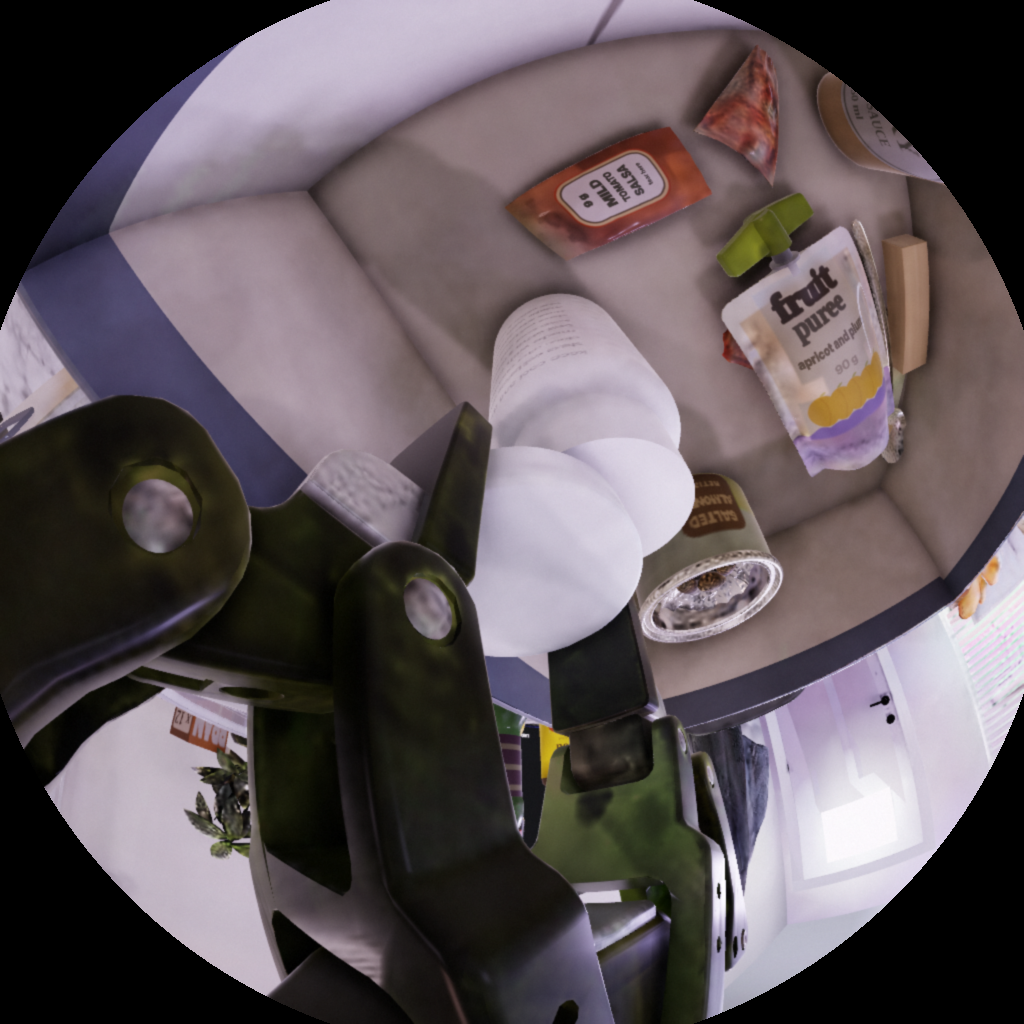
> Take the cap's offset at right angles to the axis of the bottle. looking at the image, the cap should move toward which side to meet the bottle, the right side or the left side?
the right side
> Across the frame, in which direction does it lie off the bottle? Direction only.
left
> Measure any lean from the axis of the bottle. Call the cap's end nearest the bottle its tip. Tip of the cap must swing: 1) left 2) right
2
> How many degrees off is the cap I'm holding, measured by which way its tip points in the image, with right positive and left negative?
-5°
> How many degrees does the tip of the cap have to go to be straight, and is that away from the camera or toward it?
9°, toward the camera
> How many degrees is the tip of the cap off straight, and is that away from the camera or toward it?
9°, away from the camera
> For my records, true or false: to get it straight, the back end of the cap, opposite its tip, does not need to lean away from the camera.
False
